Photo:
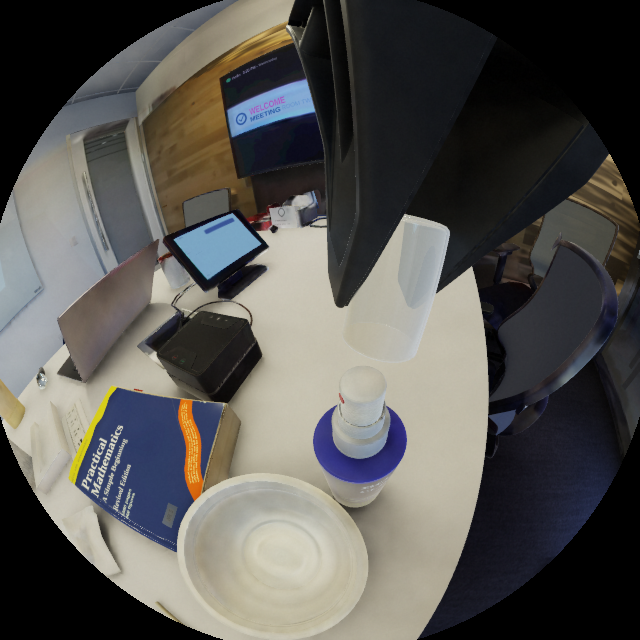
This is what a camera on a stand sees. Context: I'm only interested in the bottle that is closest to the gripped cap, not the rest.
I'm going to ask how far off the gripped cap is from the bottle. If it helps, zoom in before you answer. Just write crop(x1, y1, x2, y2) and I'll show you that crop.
crop(240, 170, 550, 480)
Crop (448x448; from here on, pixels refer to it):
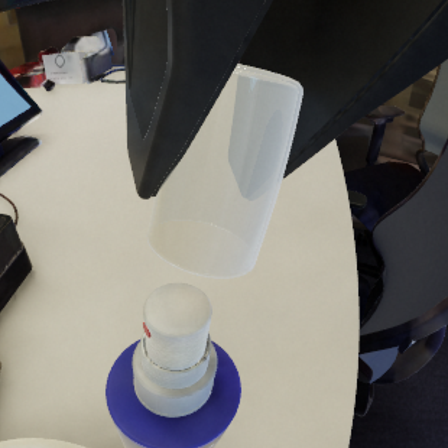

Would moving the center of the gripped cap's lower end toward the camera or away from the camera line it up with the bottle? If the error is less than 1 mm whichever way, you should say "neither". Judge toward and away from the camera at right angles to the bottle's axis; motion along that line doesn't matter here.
Away

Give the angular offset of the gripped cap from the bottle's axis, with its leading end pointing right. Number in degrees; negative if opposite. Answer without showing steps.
-11

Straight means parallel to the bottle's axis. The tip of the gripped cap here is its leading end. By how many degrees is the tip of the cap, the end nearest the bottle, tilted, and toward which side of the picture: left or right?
11° to the left

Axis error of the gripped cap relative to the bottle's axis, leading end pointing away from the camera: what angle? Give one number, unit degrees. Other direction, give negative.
-14

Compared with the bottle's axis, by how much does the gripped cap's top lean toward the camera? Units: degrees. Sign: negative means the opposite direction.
-14

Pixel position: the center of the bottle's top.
(177, 307)

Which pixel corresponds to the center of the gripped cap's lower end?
(202, 245)

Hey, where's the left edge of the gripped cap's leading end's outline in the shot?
(147, 233)

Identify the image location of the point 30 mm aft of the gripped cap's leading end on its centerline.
(238, 90)

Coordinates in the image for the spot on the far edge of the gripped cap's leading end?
(199, 221)

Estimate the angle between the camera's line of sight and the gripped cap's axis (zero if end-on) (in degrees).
62°

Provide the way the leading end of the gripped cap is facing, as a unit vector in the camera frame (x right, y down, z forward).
[-0.12, 0.89, 0.43]

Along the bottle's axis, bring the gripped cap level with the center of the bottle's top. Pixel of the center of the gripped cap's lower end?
(195, 313)

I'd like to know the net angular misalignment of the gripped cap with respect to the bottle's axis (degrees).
17°
